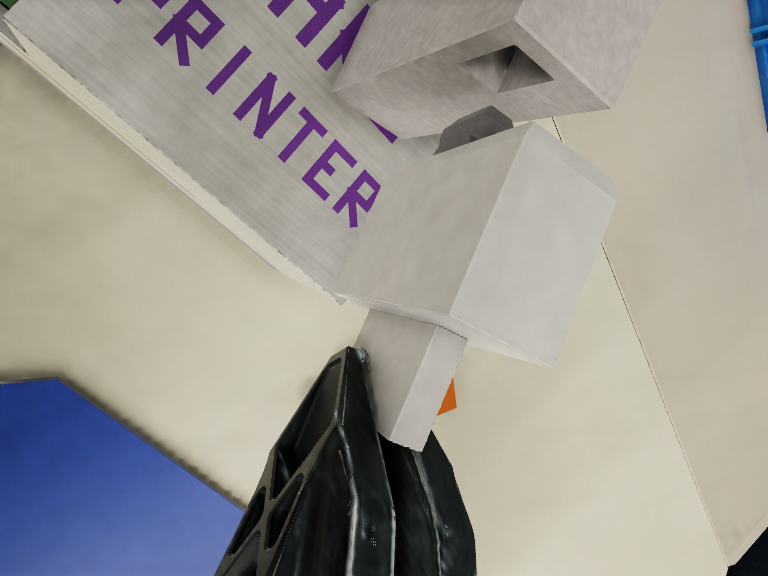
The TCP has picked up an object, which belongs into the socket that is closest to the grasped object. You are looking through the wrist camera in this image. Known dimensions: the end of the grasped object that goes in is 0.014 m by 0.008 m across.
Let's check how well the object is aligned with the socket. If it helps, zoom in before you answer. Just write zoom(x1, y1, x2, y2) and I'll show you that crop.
zoom(200, 0, 660, 460)
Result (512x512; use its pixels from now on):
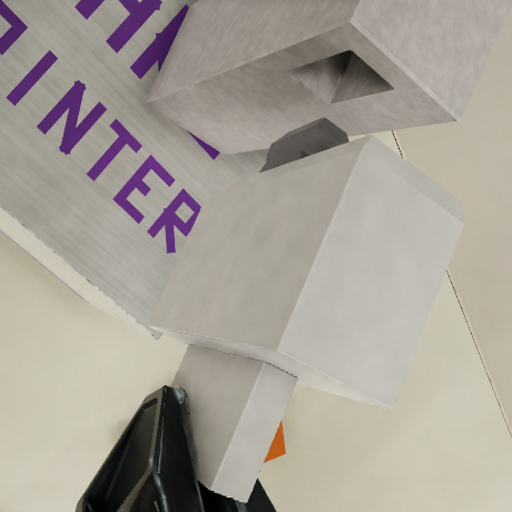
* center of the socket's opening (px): [338, 79]
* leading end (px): [316, 132]
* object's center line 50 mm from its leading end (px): [198, 405]
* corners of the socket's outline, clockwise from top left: [287, 70], [350, 49], [395, 89], [328, 104]
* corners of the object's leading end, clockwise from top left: [282, 130], [324, 112], [354, 134], [310, 149]
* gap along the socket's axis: 6.9 mm
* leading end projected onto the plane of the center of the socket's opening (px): [333, 95]
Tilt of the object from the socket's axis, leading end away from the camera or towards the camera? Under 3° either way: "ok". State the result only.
away
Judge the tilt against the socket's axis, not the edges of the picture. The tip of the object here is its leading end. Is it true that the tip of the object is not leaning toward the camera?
Yes
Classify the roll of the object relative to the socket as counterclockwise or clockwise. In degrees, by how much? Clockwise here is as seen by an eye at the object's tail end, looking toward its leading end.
counterclockwise, 6°
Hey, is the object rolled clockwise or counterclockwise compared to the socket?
counterclockwise
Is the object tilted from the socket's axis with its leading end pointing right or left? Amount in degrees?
left, 1°
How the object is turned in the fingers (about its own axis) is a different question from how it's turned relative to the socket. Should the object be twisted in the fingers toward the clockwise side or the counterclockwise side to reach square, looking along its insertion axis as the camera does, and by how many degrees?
the clockwise side, 7 degrees
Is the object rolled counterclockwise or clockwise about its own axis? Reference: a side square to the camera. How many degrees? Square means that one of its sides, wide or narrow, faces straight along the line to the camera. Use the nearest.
clockwise, 26°
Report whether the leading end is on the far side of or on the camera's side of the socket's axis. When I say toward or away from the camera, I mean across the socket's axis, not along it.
far side
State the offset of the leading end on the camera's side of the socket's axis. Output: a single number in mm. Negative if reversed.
-5.8
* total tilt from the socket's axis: 5°
